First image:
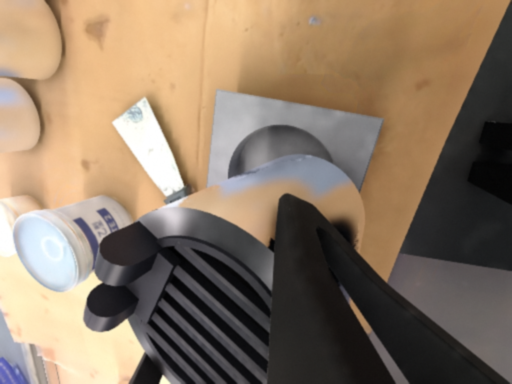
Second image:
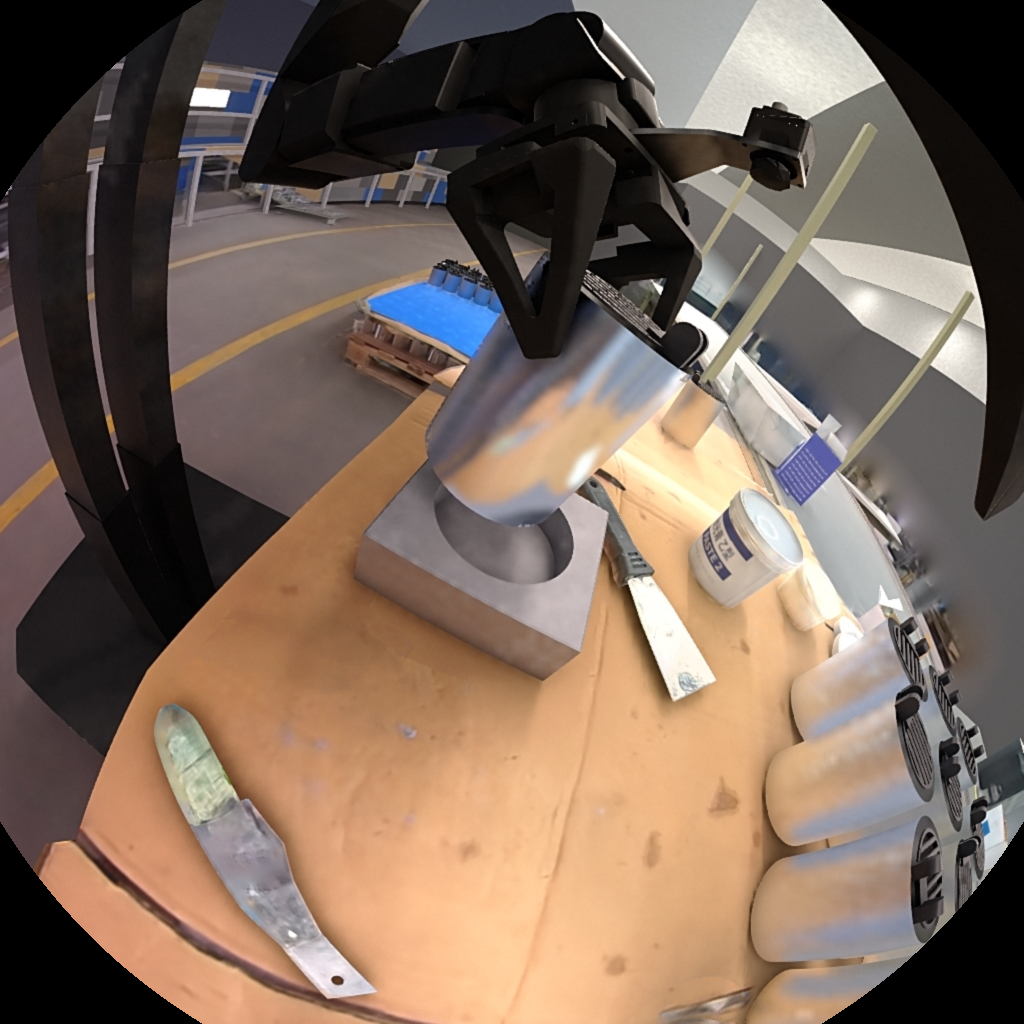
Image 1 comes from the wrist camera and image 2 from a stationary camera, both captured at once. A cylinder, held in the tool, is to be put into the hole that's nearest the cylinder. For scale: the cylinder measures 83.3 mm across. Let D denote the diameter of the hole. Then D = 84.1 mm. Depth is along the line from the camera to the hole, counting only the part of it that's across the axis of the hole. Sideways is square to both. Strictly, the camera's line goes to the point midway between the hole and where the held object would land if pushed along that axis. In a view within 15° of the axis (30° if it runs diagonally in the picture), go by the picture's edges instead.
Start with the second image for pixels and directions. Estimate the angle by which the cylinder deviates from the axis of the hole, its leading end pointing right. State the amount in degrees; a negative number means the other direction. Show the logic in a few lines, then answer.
Leading end at (493, 464)
50 mm back along its center line: (546, 399)
If it were straight, that would be at (532, 390)
The difference has a component of 16.6 px right
At about 2.06 px/mm, that's 16.6 / 2.06 = 8.1 mm
Its back end leans asin(8.1 / 50) = 9° that way, so its leading end points left
So: -9

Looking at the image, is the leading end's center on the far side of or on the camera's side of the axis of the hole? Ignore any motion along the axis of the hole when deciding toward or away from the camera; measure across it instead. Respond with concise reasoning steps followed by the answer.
The second image: leading end at (493, 464), hole at (507, 519)
The first image: leading end at (299, 214), hole at (279, 181)
Let g be the gap along the axis, d the offset away from the second image's camera, and s the offset to the right in the second image
s ≈ -21.6 mm
In the second image it looks 21.9 mm out along the axis: 0.75 g + 0.66 d + 0.04 s = 21.9
In the first image it looks 8.8 mm out along the axis: 0.33 g + 0.85 d + 0.4 s = 8.8
Solving: g = 18.7 mm, d = 13.3 mm
So: far side
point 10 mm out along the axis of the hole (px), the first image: (276, 185)
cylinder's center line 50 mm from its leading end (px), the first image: (272, 247)
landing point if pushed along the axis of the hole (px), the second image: (481, 487)
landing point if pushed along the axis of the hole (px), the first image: (302, 205)
